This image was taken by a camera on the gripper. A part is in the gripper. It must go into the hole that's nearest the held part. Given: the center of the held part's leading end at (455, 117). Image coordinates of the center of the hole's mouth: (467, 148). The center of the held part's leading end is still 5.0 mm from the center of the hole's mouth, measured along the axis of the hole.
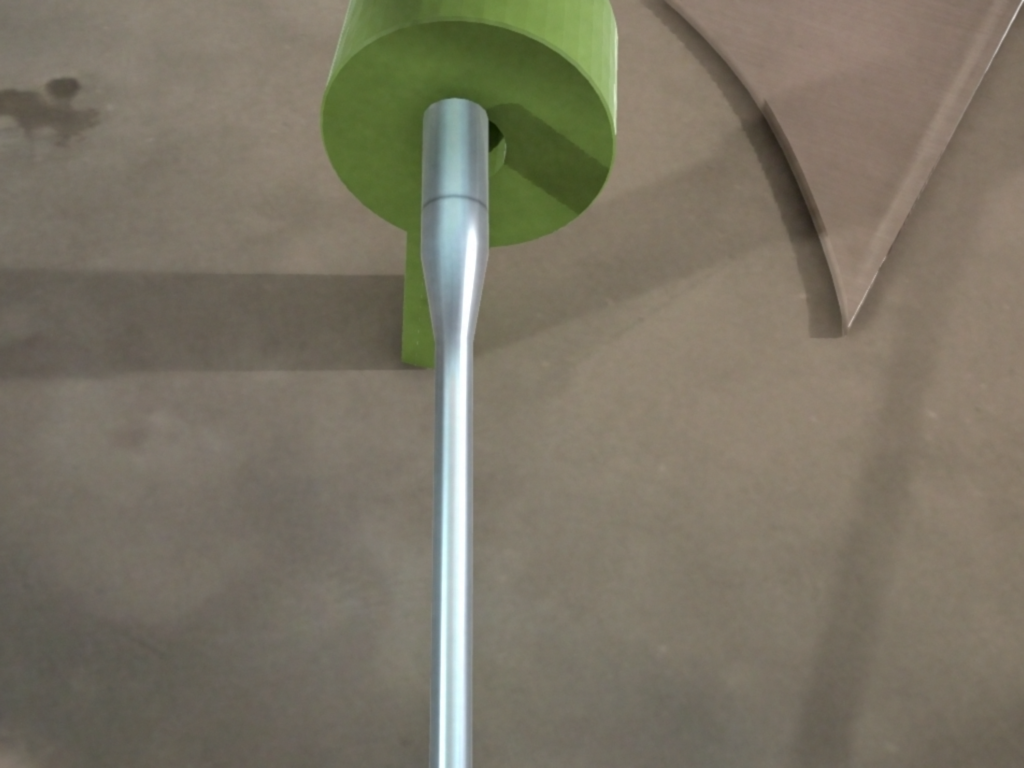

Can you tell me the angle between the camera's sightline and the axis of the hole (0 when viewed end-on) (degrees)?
42.2

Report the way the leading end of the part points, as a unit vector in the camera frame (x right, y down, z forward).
[0.00, -0.97, 0.24]

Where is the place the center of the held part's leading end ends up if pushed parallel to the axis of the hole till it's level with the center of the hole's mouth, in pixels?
(458, 101)

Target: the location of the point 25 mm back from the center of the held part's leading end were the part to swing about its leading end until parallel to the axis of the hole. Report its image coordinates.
(441, 206)

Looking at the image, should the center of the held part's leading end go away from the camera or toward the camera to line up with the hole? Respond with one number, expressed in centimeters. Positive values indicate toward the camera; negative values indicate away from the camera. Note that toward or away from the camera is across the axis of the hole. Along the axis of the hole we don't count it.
-1.2

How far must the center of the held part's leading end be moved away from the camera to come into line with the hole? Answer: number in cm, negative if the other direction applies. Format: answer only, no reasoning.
1.2

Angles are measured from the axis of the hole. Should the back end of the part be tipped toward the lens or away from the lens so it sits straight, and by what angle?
Toward the lens, 19.6°

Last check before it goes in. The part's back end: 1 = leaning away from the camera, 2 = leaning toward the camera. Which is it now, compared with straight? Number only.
1

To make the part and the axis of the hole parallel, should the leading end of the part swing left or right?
right

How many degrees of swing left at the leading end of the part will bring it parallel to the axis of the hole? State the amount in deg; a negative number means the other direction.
-7.2
